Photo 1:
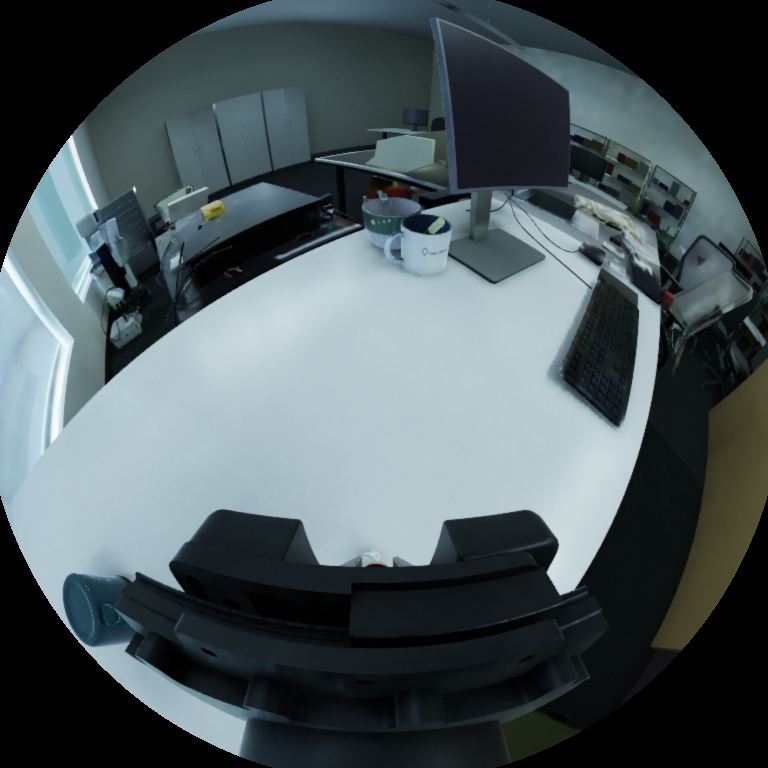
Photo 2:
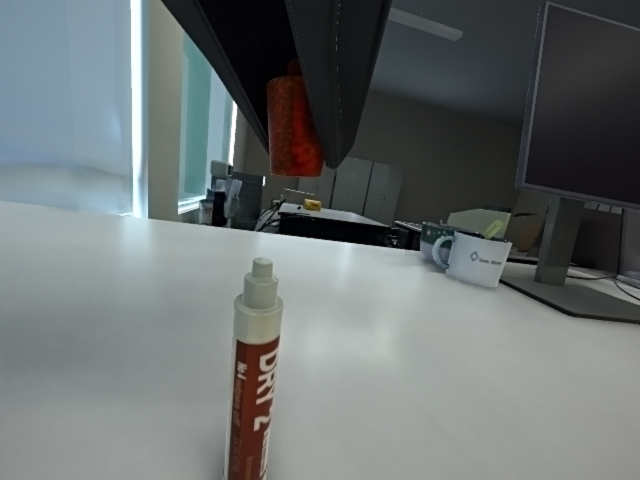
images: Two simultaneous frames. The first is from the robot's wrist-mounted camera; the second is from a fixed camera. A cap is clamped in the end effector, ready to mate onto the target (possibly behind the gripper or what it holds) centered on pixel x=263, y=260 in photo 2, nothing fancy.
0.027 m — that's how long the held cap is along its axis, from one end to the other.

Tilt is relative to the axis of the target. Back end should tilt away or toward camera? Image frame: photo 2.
away
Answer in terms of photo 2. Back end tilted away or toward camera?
toward
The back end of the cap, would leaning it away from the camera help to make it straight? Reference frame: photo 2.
Yes
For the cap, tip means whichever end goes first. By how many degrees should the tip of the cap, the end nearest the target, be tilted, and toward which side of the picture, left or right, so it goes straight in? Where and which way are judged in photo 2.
7° to the left
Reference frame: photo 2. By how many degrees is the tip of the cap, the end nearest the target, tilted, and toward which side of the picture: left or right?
7° to the right
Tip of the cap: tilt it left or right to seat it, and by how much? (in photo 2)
Left by 7°
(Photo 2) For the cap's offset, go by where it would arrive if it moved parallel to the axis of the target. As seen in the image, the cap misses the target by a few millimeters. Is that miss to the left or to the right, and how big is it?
To the right, 7.0 mm
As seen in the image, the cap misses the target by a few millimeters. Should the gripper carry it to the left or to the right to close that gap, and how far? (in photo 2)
To the left, 7.0 mm
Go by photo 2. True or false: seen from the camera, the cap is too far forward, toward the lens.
True
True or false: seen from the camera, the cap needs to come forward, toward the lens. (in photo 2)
False
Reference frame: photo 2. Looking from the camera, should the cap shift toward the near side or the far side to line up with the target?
Far side
